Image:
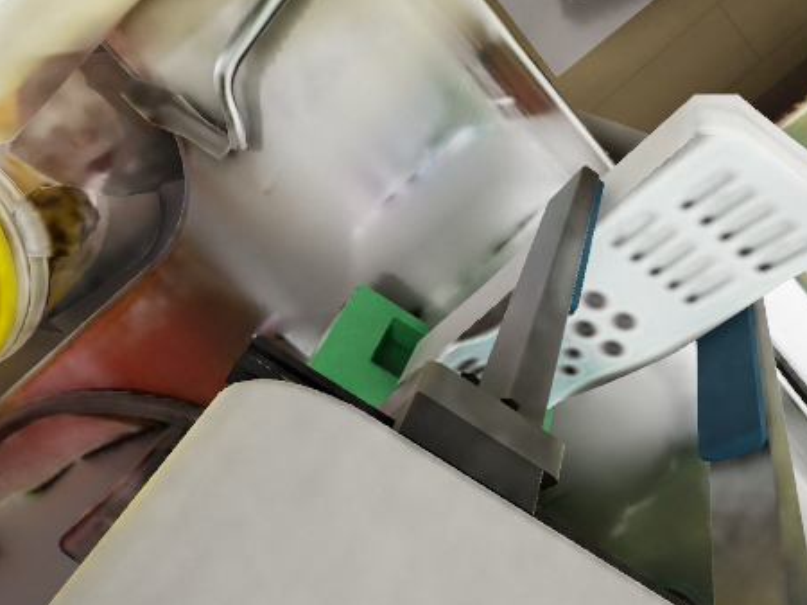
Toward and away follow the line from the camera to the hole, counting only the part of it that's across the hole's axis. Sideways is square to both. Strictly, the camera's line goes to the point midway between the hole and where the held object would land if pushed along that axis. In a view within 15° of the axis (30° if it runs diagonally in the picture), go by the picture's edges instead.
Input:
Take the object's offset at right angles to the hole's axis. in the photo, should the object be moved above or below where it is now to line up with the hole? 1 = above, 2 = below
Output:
1
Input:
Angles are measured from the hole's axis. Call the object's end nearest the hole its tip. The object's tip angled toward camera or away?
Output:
toward
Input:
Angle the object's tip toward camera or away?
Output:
away
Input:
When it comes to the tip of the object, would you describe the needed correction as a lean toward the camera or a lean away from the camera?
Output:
Away
